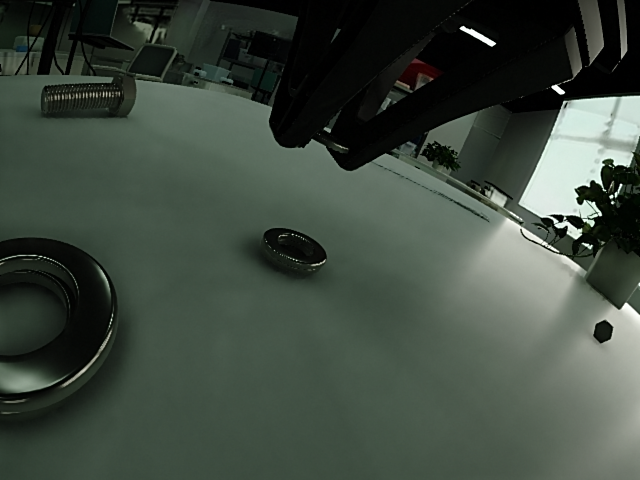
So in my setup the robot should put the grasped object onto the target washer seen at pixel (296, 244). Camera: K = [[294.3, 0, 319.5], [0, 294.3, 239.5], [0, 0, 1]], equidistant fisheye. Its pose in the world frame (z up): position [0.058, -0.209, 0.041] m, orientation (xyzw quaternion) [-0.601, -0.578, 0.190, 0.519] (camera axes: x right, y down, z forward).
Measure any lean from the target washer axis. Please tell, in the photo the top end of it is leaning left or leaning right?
right

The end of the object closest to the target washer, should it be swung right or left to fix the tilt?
It should be swung right.

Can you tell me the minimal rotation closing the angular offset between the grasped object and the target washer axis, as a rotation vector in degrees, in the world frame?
[6, -4, 0]

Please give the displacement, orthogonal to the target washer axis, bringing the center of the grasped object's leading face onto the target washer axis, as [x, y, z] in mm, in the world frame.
[10.8, 2.3, 0.0]
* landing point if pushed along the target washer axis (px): (282, 225)

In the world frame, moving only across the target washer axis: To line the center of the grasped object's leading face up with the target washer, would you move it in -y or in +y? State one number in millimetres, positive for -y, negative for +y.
-2.3

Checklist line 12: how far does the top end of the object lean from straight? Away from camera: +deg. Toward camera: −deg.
-2.2°

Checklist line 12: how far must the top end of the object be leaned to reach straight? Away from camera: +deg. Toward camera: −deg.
2.2°

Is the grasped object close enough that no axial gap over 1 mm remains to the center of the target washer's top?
no
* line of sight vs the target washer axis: 64.6°

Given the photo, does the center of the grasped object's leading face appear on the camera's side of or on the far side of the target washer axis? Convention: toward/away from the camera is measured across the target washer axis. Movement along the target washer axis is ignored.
far side

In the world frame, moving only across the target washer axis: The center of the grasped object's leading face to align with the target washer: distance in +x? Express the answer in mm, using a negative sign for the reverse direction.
10.8
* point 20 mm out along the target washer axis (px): (322, 180)
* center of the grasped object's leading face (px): (317, 136)
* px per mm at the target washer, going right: 3.5
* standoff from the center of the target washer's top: 29.6 mm
